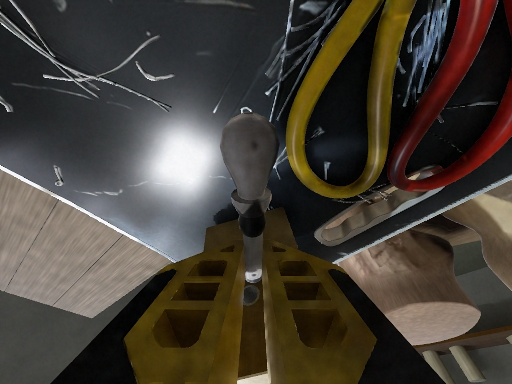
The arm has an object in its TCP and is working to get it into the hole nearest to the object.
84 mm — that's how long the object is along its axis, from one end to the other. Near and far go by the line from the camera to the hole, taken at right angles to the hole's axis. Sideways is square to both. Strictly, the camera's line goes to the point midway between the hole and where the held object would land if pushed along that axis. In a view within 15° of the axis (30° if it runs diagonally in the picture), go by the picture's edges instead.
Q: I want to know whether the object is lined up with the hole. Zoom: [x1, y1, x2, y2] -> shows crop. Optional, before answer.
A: [210, 220, 310, 320]
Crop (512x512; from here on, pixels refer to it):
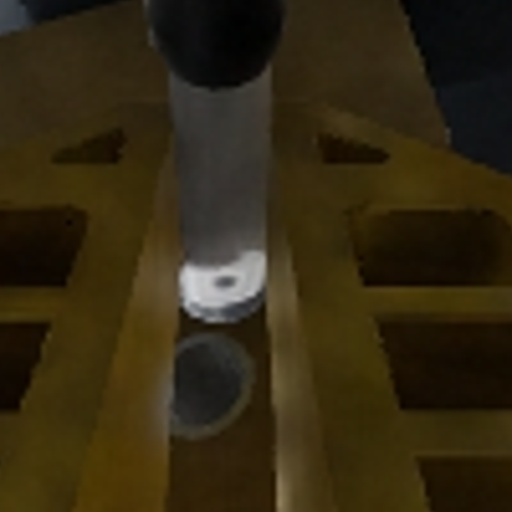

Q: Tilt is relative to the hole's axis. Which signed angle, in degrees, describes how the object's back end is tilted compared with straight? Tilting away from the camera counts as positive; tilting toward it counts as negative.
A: -7°

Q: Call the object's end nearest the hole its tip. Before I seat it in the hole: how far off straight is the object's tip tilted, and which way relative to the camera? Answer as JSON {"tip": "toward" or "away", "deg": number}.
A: {"tip": "away", "deg": 7}

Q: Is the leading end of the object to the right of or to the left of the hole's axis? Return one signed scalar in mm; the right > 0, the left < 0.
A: 6.0

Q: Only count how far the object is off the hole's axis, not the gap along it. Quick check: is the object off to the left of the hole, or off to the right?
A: It's off to the right.

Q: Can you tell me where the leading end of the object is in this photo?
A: [225, 304]

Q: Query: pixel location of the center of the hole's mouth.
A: [200, 383]

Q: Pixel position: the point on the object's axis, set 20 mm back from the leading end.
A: [223, 187]

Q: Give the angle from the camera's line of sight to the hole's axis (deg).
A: 30

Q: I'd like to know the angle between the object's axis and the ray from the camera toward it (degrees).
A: 29

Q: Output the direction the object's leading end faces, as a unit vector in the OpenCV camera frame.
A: [0.00, 0.80, 0.60]

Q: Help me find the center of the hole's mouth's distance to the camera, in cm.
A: 12.3 cm

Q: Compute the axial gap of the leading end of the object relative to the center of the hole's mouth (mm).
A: 11.6

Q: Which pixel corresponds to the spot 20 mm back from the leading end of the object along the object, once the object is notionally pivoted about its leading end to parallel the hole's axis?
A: [168, 190]

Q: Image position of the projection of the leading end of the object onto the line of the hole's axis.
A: [169, 329]

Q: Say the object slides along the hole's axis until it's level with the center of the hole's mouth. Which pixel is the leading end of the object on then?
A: [252, 359]
